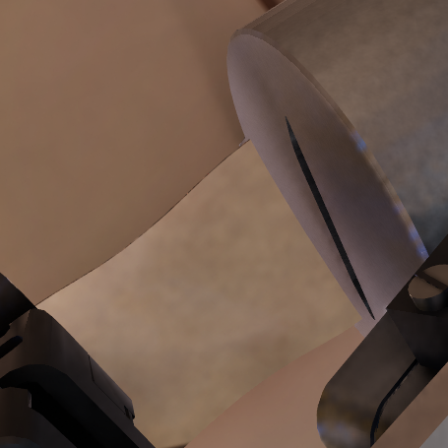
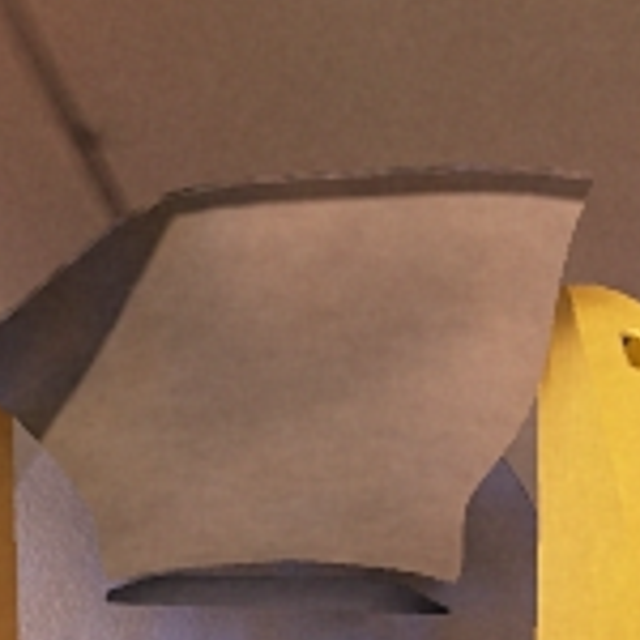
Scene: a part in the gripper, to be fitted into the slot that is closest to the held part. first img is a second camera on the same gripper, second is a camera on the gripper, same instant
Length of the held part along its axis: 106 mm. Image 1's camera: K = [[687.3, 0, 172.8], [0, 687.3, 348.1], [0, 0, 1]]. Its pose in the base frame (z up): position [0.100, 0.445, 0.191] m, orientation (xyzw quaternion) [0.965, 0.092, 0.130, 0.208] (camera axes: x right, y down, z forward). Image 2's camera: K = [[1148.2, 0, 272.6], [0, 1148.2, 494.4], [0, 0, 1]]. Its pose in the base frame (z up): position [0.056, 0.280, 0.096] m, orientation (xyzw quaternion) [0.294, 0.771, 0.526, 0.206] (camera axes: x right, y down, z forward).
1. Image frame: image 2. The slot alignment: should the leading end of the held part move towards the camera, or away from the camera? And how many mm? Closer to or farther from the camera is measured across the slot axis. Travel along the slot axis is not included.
2 mm towards
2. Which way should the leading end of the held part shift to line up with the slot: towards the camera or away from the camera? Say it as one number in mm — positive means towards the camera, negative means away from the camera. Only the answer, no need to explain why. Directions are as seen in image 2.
2
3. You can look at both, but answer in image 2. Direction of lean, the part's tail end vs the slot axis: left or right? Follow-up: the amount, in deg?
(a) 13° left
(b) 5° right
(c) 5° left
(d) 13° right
c
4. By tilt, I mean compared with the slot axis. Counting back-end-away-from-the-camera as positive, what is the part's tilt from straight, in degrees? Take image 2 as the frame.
-2 degrees
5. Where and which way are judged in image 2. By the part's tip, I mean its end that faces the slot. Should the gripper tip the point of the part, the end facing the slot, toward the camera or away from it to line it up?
Toward the camera
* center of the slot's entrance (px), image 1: (329, 224)
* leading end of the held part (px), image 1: (309, 232)
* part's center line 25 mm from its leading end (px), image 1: (225, 293)
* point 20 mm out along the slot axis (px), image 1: (257, 267)
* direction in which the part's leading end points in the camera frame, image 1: [0.81, -0.59, -0.08]
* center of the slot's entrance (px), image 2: (279, 591)
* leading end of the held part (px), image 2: (281, 570)
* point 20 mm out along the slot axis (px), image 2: (292, 554)
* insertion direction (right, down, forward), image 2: [-0.09, 0.36, 0.93]
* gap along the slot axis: 5 mm
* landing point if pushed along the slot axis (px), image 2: (278, 578)
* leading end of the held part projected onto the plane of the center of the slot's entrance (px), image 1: (326, 222)
